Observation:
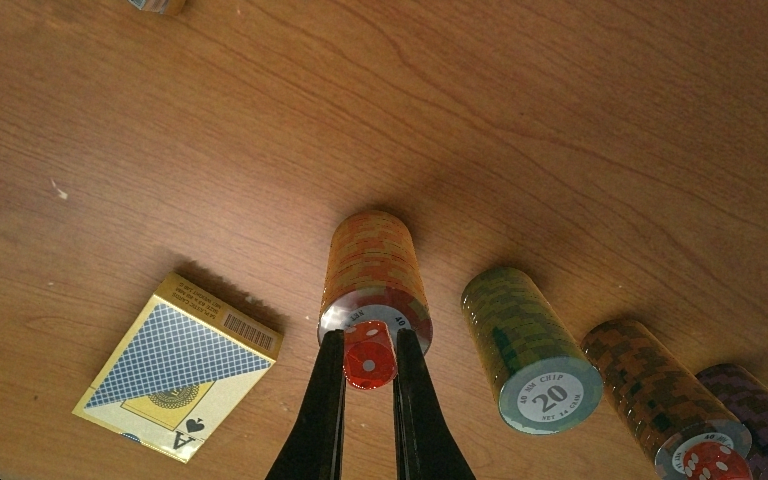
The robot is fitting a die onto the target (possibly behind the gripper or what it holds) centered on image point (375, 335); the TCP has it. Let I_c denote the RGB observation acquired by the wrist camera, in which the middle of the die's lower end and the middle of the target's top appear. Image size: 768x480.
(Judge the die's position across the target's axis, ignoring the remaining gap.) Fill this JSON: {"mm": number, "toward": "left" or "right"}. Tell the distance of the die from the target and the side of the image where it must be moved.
{"mm": 2, "toward": "right"}
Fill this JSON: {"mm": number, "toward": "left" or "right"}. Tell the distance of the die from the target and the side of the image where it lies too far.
{"mm": 2, "toward": "left"}
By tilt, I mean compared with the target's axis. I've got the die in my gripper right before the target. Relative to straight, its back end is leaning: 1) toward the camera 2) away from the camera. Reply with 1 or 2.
1
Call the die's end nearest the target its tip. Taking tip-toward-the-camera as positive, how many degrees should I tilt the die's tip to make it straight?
14.7 degrees
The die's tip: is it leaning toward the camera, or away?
away
